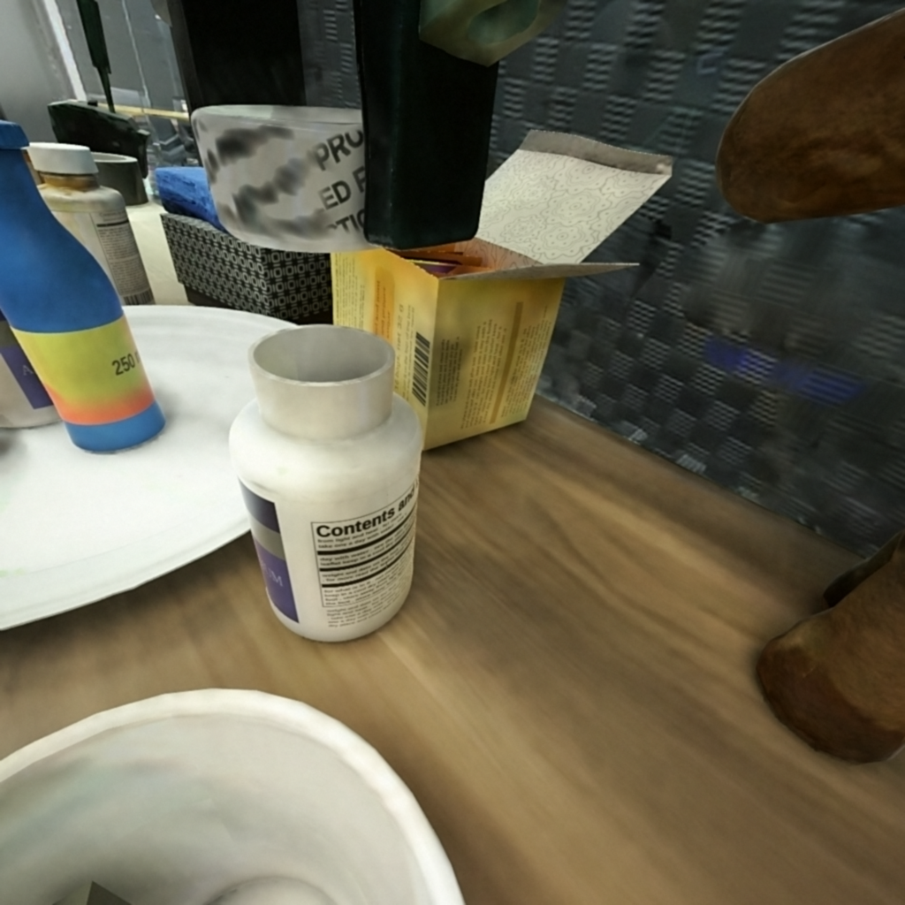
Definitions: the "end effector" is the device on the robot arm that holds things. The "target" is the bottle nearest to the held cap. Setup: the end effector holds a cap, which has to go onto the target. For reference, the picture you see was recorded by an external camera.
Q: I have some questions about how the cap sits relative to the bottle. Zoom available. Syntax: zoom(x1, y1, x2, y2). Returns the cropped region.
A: zoom(170, 90, 600, 520)
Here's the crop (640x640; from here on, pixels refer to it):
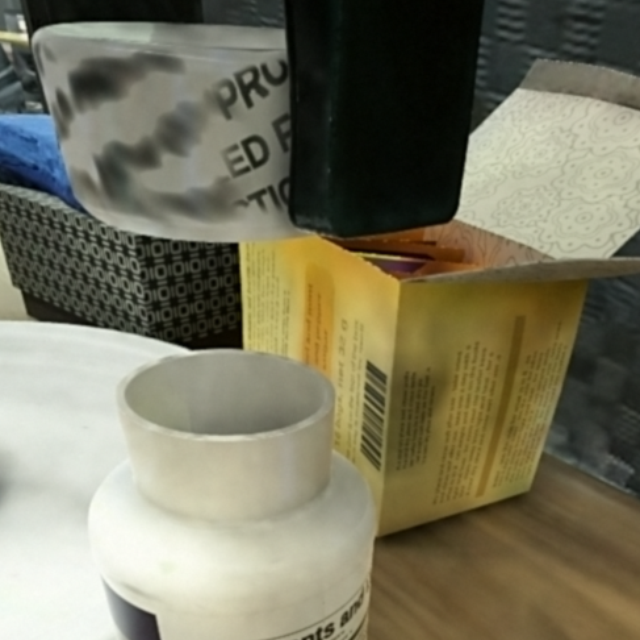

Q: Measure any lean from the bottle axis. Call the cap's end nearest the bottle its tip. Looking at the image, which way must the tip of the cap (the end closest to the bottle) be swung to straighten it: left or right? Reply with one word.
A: left

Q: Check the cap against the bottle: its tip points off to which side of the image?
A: Right

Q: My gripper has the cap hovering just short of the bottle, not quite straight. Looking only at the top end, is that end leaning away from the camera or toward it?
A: Toward the camera.

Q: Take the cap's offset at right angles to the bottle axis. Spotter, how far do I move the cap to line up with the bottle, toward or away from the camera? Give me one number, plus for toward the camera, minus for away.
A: +4.5 mm

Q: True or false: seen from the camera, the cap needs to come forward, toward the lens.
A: True

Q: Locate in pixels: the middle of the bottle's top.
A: [229, 388]

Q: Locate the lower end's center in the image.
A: [238, 200]

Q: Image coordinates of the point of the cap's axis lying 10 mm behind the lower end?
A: [226, 107]

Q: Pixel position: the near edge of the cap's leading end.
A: [244, 245]

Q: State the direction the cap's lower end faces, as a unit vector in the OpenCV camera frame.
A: [-0.05, 0.75, 0.66]

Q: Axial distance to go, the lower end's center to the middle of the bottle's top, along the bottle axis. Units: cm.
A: 2.41 cm

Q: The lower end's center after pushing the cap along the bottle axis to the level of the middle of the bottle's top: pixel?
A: [249, 375]

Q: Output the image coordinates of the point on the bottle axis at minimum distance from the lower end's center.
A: [214, 205]
